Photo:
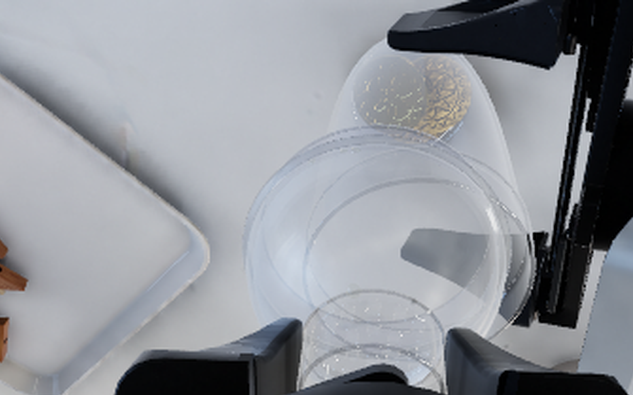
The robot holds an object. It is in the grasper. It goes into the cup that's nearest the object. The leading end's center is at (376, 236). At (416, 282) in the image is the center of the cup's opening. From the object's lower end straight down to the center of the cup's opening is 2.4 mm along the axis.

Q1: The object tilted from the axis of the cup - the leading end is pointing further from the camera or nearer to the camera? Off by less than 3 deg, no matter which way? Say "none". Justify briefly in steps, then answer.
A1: If it were straight, the object would be seen about 35° from end-on
It's seen about 34° from end-on
Its back end leans 35 - 34 = 1° nearer to the camera, so its leading end points further from the camera
Final answer: none

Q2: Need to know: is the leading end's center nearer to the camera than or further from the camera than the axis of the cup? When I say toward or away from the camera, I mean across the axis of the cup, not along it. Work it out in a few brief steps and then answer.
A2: Leading end at (376, 236), cup at (416, 282)
Gap along the axis ≈ 2.4 mm
Pushed straight in, it lands at (376, 232)
Its miss has a component of 50.7 px nearer to the camera
Scale that way ≈ 2.28 px/mm
Offset = 50.7 / 2.28 = 22.2 mm
Final answer: Nearer

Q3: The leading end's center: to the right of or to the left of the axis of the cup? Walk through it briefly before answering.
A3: Leading end at (376, 236), cup at (416, 282)
Gap along the axis ≈ 2.4 mm
Pushed straight in, it lands at (376, 232)
Its miss has a component of 40.3 px to the left
Scale that way ≈ 2.81 px/mm
Offset = 40.3 / 2.81 = 14.3 mm
Final answer: Left
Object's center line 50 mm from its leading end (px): (373, 335)
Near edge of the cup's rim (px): (419, 182)
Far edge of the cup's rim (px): (414, 360)
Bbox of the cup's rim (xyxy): [306, 183, 531, 359]
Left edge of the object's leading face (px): (261, 239)
